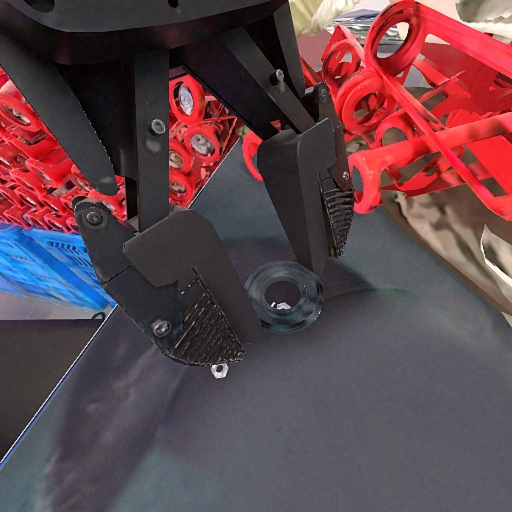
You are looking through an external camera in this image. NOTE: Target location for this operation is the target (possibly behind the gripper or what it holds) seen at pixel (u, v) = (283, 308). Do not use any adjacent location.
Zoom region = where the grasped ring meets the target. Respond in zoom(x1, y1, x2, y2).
zoom(220, 210, 350, 340)
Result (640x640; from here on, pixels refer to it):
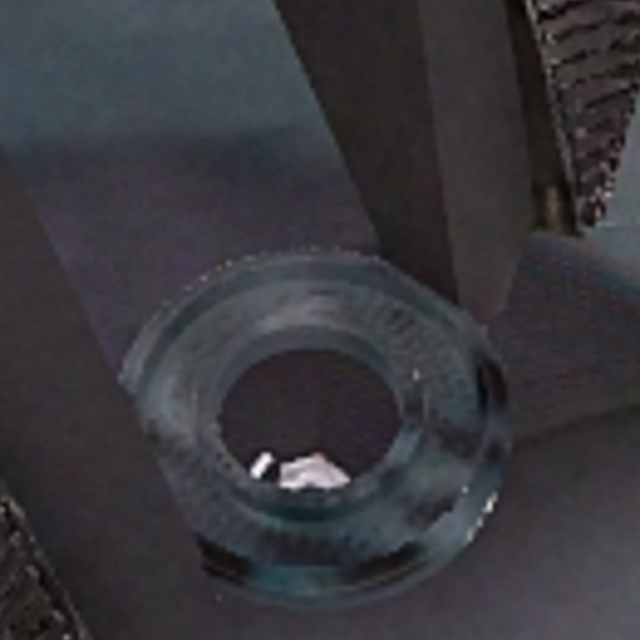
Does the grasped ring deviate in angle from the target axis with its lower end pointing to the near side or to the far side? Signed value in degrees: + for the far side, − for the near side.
-1
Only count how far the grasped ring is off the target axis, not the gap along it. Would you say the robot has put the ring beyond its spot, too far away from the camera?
Yes
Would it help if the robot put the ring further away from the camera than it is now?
No
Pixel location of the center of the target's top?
(314, 486)
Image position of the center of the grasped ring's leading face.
(309, 423)
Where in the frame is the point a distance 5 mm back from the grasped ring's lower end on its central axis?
(307, 402)
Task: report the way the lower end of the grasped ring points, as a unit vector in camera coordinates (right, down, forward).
[0.14, 0.65, 0.75]
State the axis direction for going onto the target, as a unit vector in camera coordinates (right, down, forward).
[0.07, 0.64, 0.77]
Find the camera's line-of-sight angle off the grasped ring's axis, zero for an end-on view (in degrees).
30
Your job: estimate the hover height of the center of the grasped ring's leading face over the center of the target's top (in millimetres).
12.1
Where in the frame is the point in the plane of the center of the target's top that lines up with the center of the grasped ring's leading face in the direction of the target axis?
(306, 469)
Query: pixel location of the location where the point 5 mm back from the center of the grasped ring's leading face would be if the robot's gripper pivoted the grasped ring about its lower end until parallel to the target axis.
(310, 403)
